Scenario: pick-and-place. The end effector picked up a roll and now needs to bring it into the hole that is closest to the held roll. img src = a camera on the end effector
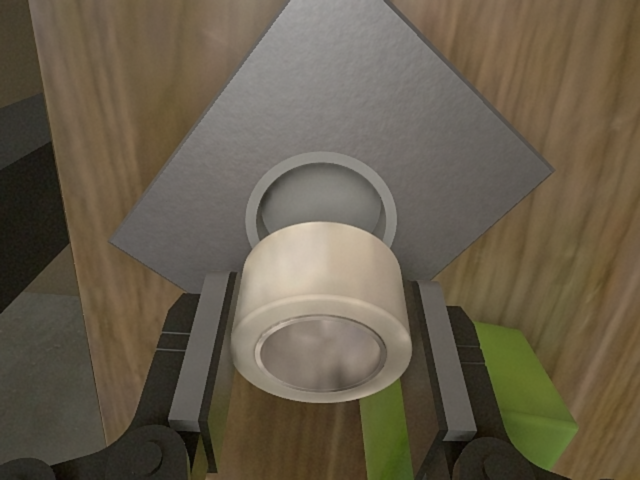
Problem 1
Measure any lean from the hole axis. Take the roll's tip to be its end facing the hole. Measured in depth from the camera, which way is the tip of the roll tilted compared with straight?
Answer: Toward the camera
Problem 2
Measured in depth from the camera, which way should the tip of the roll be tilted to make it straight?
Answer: Away from the camera
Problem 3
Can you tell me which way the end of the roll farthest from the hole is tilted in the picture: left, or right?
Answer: Left
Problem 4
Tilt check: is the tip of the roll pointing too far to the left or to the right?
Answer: right
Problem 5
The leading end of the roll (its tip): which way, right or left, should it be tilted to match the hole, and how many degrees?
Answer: Left, 2°
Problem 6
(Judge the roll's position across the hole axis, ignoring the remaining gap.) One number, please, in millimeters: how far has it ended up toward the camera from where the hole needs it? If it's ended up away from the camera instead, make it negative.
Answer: +0.6 mm
